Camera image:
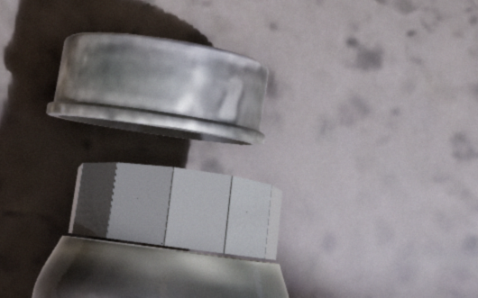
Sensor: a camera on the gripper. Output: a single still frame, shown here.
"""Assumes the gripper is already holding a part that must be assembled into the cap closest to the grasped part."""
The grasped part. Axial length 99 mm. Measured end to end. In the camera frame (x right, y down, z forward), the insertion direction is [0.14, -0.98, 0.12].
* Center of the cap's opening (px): [155, 129]
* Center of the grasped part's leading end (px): [179, 179]
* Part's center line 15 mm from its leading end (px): [168, 264]
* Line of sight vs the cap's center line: 86.7°
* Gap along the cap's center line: 9.1 mm
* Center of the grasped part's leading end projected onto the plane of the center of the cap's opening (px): [186, 129]
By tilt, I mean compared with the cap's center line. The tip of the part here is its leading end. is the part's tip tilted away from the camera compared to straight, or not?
yes
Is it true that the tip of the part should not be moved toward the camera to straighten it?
No
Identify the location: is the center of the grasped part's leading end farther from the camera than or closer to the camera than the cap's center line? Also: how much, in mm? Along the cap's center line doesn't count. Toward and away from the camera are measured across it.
Unclear from this view: somewhere between 14.0 mm closer and 0.0 mm. A closer look or another angle would help.
